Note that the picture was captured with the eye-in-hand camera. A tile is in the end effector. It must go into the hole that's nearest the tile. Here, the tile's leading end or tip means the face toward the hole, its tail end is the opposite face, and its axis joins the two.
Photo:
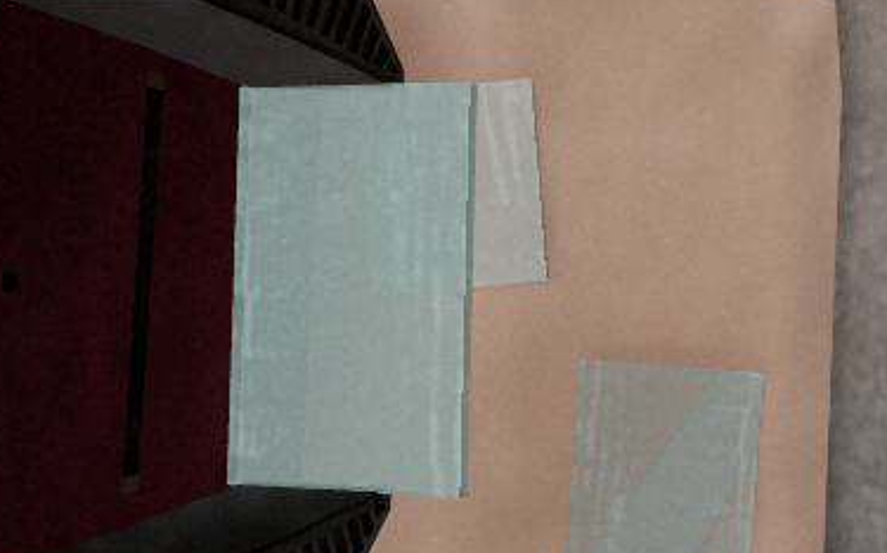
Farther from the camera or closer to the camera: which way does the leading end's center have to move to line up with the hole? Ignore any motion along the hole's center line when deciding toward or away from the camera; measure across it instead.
Farther
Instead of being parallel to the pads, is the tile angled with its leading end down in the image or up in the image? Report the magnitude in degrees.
0°
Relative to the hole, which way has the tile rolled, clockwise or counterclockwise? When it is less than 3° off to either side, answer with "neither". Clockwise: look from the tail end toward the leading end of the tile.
neither
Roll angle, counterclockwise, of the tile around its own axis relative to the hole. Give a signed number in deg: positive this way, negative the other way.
1
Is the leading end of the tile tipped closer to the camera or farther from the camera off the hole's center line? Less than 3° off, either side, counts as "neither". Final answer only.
Farther
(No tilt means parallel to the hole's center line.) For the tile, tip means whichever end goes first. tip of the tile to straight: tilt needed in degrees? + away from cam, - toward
-6°
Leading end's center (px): [238, 284]
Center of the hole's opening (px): [143, 280]
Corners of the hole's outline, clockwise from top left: [147, 85], [163, 90], [138, 474], [122, 478]
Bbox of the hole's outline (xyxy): [122, 85, 163, 478]
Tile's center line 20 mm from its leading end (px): [339, 286]
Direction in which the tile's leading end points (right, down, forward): [-0.98, -0.01, 0.19]
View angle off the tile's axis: 55°
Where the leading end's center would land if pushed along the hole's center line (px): [123, 279]
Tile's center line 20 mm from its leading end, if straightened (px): [345, 288]
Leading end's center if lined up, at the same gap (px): [255, 285]
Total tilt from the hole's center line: 6°
